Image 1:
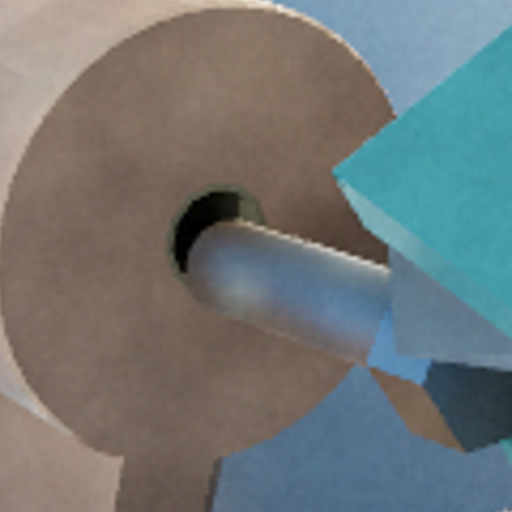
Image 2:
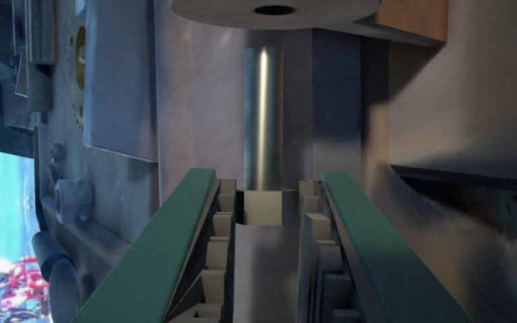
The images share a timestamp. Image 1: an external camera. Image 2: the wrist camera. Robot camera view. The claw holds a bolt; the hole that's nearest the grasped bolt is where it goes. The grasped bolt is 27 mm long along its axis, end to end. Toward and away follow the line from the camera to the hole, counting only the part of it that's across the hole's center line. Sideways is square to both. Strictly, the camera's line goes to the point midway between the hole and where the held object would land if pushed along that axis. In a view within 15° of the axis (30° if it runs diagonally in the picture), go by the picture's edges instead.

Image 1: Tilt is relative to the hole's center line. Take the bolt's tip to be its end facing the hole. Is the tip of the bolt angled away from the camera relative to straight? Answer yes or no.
no

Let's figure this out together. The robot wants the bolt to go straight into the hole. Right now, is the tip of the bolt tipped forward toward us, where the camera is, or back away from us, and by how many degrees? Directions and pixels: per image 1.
Forward toward us, 2 degrees.

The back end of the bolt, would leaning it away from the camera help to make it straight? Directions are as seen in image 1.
No

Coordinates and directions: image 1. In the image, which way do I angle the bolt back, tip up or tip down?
Tip up

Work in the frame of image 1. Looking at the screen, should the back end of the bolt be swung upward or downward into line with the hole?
downward

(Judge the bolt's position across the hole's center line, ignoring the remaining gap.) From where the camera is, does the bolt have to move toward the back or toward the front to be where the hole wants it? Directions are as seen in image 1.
back

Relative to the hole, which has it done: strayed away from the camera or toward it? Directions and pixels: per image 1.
toward

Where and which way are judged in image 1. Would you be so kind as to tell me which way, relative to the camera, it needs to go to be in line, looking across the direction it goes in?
Away from the camera

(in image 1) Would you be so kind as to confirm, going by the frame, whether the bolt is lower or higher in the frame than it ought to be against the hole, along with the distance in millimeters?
Lower, 1.3 mm
